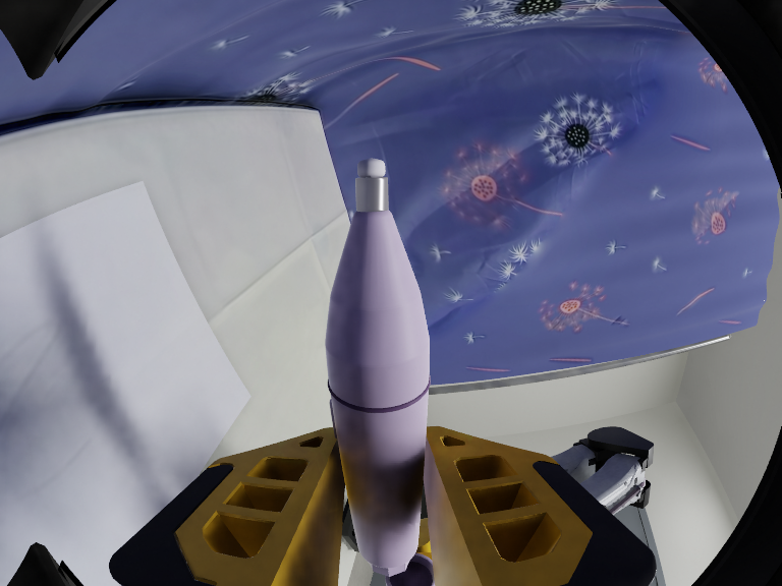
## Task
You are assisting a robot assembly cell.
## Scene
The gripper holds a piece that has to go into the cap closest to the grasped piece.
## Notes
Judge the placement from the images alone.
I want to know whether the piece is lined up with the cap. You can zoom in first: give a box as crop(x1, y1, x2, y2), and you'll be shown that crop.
crop(300, 416, 470, 586)
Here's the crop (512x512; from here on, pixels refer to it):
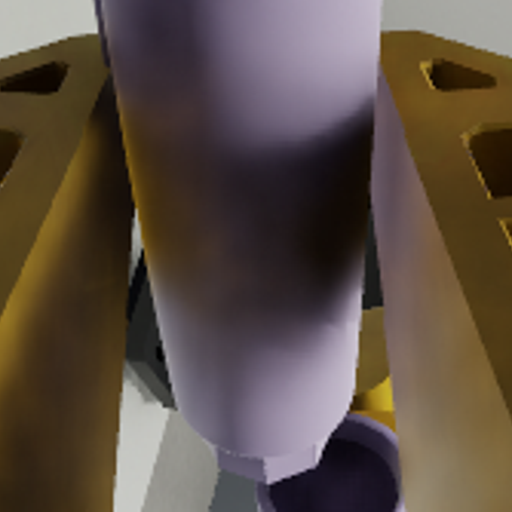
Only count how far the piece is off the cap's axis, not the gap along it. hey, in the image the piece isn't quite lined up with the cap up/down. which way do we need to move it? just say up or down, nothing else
down
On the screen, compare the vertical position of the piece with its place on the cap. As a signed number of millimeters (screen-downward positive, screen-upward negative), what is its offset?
-6.0 mm
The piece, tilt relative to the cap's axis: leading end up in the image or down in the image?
Down
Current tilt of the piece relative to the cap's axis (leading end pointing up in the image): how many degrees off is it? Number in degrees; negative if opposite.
-10
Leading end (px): (266, 428)
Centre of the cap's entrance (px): (336, 478)
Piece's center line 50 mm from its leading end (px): (253, 218)
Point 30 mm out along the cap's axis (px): (346, 426)
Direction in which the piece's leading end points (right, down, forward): [0.02, 0.94, 0.35]
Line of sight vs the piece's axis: 25°
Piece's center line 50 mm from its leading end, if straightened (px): (254, 294)
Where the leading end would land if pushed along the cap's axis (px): (267, 441)
